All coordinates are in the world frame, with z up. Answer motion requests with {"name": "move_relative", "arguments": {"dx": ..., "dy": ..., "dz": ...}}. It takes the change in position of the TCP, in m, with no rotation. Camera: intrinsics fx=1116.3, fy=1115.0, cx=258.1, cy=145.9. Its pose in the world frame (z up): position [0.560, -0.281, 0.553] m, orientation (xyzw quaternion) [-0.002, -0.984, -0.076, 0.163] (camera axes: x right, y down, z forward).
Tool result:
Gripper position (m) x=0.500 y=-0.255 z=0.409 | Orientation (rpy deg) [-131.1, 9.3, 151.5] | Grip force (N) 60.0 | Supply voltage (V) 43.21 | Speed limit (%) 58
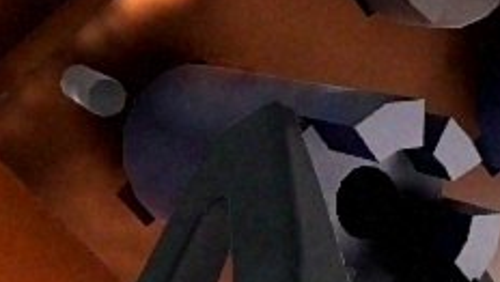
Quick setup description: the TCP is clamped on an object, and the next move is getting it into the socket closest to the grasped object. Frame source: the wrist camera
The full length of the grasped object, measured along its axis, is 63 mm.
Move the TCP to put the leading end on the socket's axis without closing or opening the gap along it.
{"name": "move_relative", "arguments": {"dx": -0.002, "dy": 0.001, "dz": 0.000}}
